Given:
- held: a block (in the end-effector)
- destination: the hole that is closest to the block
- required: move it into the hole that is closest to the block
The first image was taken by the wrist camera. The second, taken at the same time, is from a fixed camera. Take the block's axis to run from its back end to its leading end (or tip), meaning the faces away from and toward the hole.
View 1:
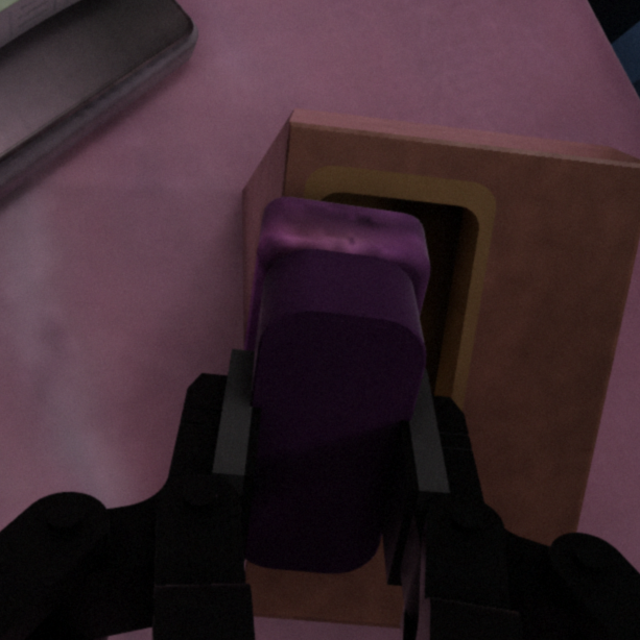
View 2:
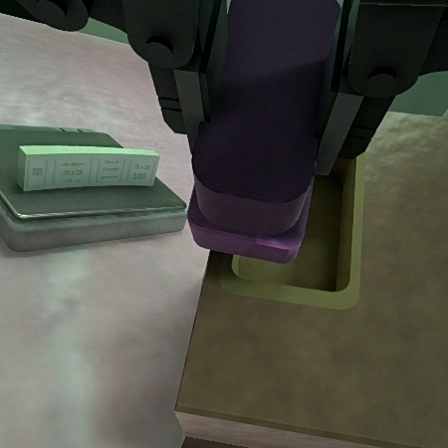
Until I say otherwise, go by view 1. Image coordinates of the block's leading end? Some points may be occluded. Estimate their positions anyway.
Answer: (323, 333)
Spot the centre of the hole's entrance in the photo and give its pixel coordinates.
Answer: (381, 343)
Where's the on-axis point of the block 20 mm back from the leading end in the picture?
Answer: (324, 388)
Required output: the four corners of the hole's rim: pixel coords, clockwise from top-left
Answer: (318, 189), (482, 208), (437, 481), (287, 467)
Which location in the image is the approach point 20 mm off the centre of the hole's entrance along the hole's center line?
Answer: (386, 374)
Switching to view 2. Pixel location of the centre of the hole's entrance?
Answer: (299, 198)
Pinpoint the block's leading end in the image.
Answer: (261, 165)
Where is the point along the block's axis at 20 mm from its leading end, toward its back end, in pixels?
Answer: (266, 130)
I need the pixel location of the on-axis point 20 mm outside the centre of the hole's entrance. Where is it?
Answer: (307, 155)
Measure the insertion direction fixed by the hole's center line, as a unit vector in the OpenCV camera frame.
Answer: [0.02, 0.47, 0.88]
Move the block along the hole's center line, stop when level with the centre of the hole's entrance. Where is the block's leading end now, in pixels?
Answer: (260, 184)
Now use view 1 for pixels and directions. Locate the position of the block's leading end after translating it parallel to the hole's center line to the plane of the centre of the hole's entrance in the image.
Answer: (323, 321)
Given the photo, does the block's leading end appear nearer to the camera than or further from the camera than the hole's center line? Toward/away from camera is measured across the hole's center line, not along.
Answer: Nearer
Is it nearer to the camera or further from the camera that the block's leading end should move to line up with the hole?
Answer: Further
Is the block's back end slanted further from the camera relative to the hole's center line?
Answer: Yes
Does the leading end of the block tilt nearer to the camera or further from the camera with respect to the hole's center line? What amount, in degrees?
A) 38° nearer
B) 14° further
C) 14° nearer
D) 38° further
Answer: C
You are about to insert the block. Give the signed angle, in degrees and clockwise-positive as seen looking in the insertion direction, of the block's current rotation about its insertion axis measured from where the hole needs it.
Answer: +2°
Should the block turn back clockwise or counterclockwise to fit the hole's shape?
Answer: counterclockwise
